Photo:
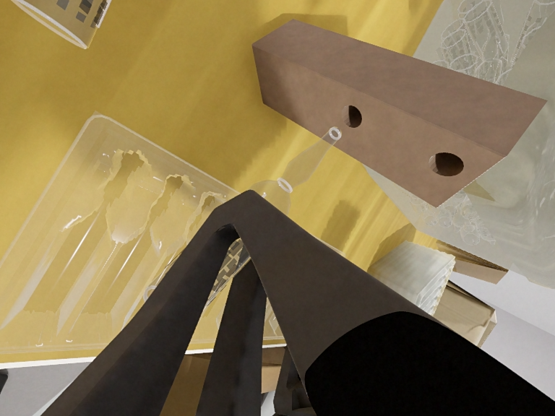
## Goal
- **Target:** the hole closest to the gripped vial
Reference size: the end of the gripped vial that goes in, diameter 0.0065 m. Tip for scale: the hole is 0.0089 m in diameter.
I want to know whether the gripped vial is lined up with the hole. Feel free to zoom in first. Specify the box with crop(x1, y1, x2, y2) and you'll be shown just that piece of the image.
crop(270, 90, 380, 200)
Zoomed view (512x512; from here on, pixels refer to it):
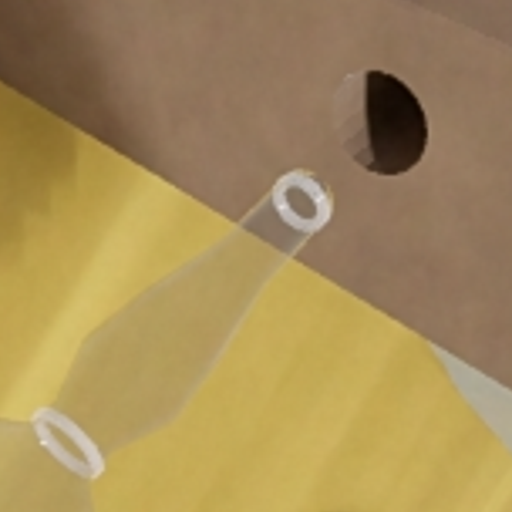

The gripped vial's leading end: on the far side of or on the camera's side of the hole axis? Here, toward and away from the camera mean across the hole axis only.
Far side

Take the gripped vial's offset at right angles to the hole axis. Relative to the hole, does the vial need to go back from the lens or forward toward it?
Forward toward the lens, 4 mm.

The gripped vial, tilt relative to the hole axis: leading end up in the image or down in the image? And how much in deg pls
4° up

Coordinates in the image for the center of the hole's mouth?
[378, 124]

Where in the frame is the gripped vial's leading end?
[322, 180]

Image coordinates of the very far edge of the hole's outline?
[346, 152]

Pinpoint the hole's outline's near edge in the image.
[414, 92]

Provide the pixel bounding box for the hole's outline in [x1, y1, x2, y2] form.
[332, 69, 427, 175]

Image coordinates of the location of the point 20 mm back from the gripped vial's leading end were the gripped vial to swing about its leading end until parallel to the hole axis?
[157, 324]

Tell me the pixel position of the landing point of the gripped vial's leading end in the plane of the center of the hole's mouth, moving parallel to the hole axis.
[353, 153]
